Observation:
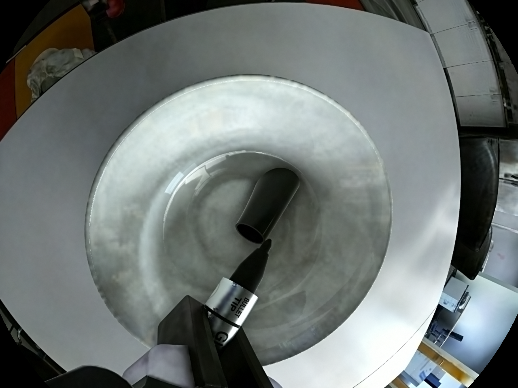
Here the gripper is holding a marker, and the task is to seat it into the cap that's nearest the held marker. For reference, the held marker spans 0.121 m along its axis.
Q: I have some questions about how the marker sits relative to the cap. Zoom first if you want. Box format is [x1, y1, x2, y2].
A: [220, 180, 350, 310]
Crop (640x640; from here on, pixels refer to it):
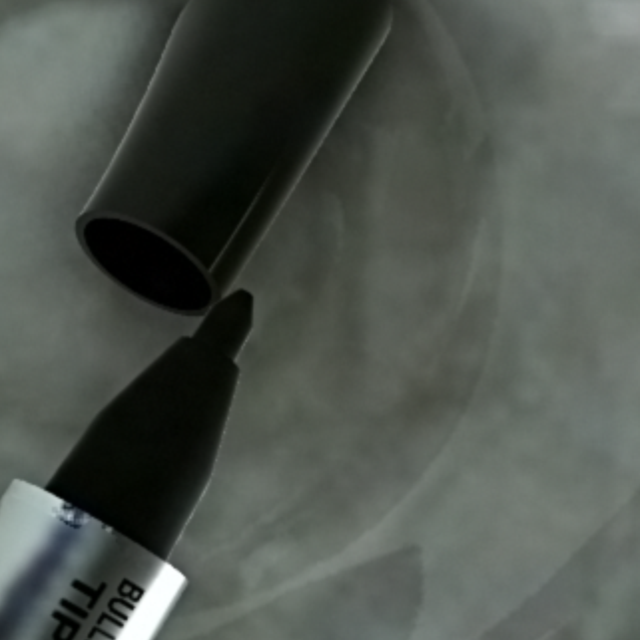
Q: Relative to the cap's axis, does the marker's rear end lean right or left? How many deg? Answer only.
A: left, 1°
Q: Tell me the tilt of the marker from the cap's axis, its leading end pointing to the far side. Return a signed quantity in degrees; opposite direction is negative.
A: -4
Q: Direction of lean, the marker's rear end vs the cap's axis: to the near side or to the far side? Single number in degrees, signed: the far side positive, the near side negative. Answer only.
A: 4
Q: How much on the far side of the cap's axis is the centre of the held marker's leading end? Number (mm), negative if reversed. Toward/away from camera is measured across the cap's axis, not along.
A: -8
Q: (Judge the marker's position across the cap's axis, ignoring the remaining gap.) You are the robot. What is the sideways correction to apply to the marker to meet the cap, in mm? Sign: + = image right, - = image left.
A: -9 mm
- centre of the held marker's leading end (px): (247, 291)
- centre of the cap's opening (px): (146, 265)
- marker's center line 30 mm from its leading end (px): (57, 599)
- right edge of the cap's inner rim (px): (209, 303)
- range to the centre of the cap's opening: 9.0 cm
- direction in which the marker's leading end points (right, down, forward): [0.49, -0.70, 0.53]
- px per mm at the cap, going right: 10.8
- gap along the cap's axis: 1 mm
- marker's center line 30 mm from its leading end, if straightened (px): (63, 602)
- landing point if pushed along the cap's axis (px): (251, 283)
